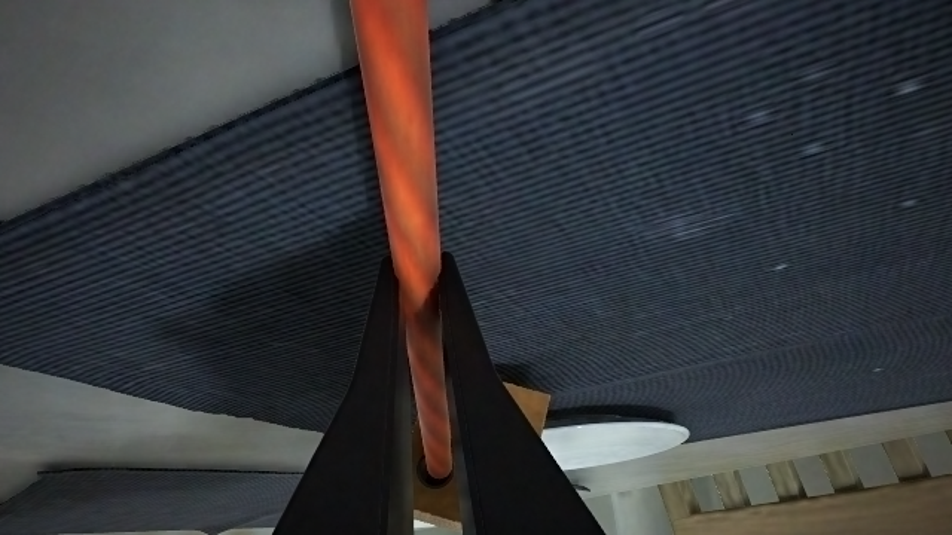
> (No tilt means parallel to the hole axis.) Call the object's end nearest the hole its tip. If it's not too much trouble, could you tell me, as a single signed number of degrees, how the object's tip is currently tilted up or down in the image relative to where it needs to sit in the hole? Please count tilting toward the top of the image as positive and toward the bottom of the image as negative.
-7°

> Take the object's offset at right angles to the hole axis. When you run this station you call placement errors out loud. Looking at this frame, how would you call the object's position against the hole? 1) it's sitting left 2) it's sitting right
2
